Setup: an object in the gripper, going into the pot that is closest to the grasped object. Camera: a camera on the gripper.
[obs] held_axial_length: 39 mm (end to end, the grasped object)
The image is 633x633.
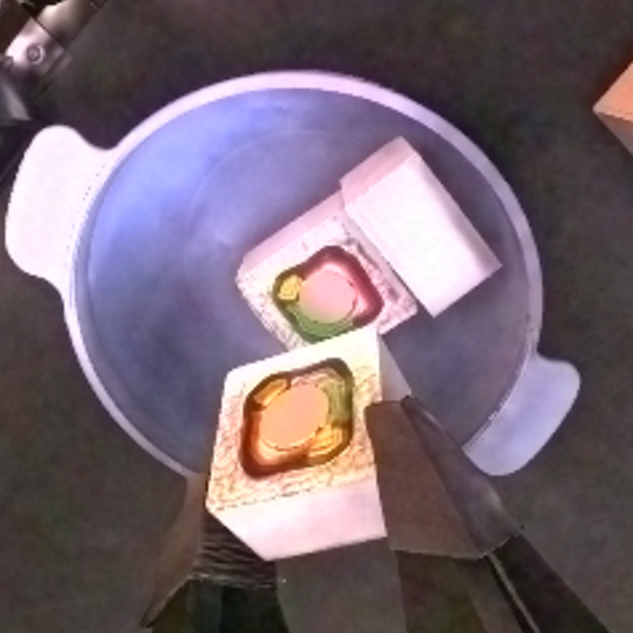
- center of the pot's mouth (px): (298, 327)
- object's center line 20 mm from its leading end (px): (318, 447)
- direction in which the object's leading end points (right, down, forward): [0.00, -0.52, 0.85]
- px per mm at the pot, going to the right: 4.2
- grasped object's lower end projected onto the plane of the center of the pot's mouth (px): (320, 356)
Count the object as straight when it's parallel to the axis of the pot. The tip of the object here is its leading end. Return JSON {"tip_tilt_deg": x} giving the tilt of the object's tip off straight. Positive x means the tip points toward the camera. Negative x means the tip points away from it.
{"tip_tilt_deg": 15}
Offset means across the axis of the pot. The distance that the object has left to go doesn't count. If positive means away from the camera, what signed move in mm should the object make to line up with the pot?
-8 mm
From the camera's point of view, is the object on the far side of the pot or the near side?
The far side
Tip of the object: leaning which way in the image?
Left
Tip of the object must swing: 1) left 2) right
2
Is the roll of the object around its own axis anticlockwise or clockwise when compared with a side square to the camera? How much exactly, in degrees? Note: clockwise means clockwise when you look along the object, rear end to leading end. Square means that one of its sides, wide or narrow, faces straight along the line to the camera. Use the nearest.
26° anticlockwise
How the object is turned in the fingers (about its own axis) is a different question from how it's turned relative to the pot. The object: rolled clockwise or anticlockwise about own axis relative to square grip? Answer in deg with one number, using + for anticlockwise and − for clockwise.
-14
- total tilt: 15°
